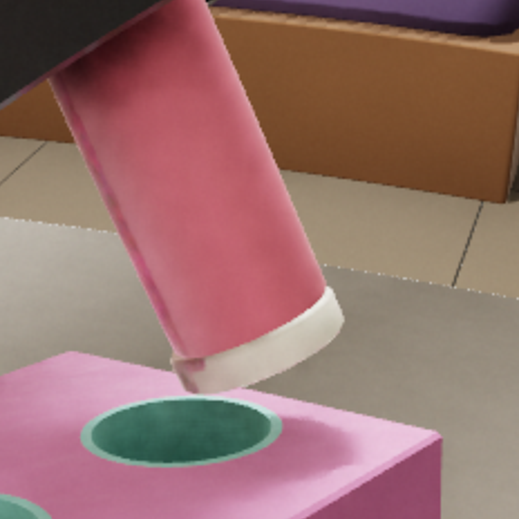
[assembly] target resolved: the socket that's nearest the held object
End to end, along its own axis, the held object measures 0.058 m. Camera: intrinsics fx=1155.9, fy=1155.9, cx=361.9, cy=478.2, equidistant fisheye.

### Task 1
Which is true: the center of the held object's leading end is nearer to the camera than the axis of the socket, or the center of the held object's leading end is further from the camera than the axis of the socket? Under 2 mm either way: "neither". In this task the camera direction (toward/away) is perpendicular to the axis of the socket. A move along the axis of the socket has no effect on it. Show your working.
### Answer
Leading end at [263, 355], socket at [180, 428]
Gap along the axis ≈ 10.5 mm
Pushed straight in, it lands at [267, 437]
Its miss has a component of 13.4 px nearer to the camera
Scale that way ≈ 2.86 px/mm
Offset = 13.4 / 2.86 = 4.7 mm
So: Nearer
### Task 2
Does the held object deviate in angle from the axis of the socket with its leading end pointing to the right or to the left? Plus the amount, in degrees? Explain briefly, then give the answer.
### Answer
Leading end at [263, 355]
30 mm back along its center line: [159, 123]
If it were straight, that would be at [256, 102]
The difference has a component of 96.8 px to the left
At about 8.86 px/mm, that's 96.8 / 8.86 = 10.9 mm
Its tail end leans asin(10.9 / 30) = 21° that way, so its leading end points to the right
So: 21° right
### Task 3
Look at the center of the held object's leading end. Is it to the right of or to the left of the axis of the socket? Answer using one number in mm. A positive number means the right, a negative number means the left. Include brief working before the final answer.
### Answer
Leading end at [263, 355], socket at [180, 428]
Gap along the axis ≈ 10.5 mm
Pushed straight in, it lands at [267, 437]
Its miss has a component of 85.6 px to the right
Scale that way ≈ 8.06 px/mm
Offset = 85.6 / 8.06 = 10.6 mm
So: 10.6
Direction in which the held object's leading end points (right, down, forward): [0.37, 0.85, 0.38]
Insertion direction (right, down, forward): [0.01, 0.92, 0.39]
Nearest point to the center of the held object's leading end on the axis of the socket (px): [175, 348]
